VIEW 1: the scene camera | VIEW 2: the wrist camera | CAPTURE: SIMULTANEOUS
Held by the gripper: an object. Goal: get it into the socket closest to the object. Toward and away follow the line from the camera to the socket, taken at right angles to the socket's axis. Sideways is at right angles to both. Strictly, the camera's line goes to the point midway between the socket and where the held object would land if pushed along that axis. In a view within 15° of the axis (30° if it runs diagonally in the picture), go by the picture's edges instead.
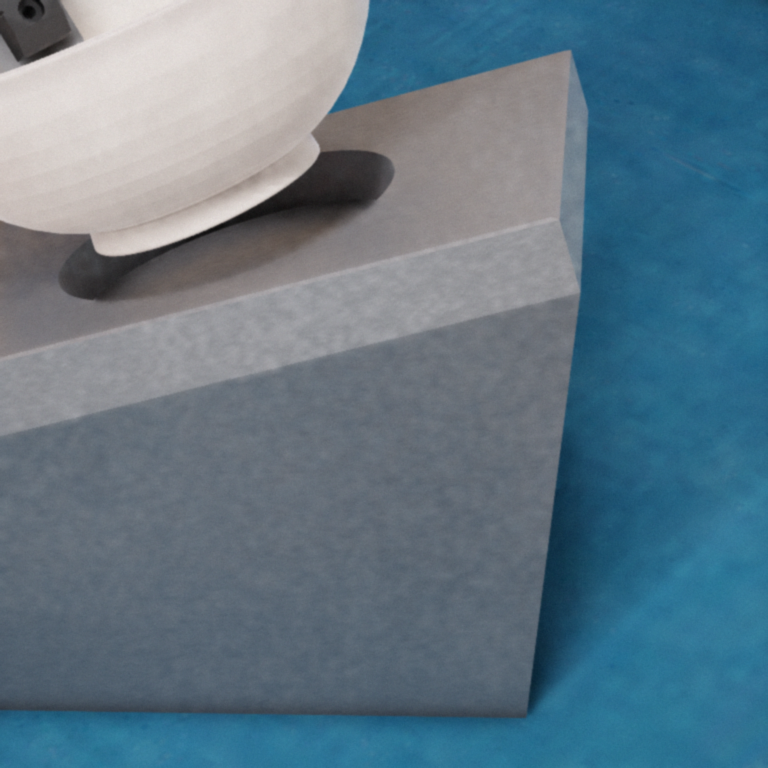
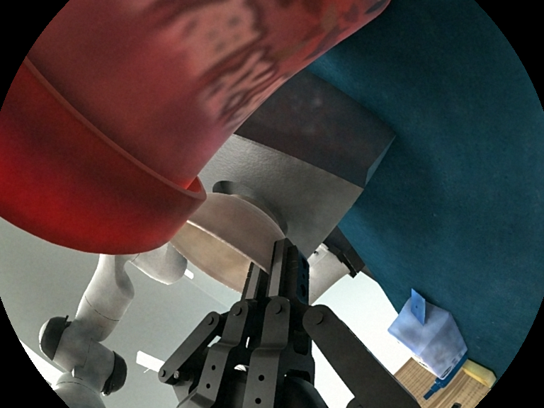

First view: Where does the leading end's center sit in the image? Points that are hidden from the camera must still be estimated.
(208, 198)
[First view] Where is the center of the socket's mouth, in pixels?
(227, 222)
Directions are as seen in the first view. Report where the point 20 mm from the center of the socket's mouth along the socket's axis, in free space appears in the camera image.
(199, 140)
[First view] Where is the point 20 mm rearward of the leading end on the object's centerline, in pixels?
(172, 119)
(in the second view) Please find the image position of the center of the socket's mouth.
(248, 213)
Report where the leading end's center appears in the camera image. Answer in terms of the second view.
(251, 218)
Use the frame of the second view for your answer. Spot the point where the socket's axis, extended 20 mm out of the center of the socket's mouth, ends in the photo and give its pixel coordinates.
(237, 231)
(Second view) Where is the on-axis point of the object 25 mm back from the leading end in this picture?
(236, 240)
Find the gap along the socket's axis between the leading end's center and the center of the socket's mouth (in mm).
4.9
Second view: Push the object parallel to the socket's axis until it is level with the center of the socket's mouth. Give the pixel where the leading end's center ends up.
(253, 214)
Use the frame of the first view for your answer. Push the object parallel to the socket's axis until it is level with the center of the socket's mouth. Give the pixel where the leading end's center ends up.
(214, 218)
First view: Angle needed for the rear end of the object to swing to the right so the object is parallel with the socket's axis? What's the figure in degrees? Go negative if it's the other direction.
+5
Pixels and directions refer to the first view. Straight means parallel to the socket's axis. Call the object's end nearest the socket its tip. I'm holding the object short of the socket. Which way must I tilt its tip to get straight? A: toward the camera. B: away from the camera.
B
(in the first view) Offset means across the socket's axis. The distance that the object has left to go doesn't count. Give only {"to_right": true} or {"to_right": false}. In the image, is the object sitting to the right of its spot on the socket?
{"to_right": false}
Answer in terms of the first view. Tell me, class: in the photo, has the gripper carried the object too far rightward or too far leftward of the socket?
It has carried it too far leftward.
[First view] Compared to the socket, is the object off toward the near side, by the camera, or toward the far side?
Toward the far side, 6.1 mm.
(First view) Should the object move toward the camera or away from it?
toward
